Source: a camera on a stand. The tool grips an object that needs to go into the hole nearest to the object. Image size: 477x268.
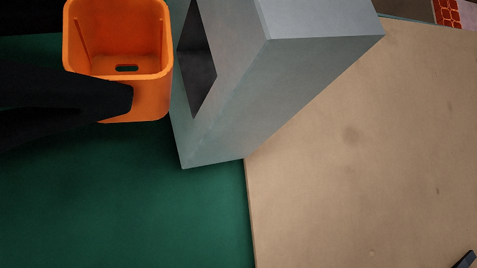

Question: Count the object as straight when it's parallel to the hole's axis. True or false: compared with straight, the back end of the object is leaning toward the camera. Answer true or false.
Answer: false

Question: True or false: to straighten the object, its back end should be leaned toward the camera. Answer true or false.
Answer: true

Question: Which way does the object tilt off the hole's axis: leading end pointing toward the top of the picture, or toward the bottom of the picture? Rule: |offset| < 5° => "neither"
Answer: neither

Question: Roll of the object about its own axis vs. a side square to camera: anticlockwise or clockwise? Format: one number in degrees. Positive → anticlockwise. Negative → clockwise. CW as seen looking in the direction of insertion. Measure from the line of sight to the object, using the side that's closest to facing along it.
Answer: 31

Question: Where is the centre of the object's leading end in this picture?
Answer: (170, 62)

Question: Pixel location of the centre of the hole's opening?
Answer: (193, 61)

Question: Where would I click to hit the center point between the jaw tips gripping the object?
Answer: (131, 53)

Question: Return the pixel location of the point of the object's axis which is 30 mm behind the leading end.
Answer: (80, 63)

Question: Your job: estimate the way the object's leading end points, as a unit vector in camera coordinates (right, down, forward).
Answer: [0.97, -0.06, 0.25]

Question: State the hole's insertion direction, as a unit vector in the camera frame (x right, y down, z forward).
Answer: [0.91, -0.14, 0.39]

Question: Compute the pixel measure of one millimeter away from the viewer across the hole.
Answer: 0.8

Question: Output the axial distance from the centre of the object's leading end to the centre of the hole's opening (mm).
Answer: 8.8 mm

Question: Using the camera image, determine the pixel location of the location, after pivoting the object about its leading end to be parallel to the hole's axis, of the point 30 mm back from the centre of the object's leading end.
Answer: (80, 68)

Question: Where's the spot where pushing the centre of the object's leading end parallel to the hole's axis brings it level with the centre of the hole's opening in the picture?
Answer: (193, 61)

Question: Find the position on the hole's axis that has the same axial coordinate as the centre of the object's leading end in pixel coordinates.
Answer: (170, 63)

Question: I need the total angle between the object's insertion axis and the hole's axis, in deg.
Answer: 10°
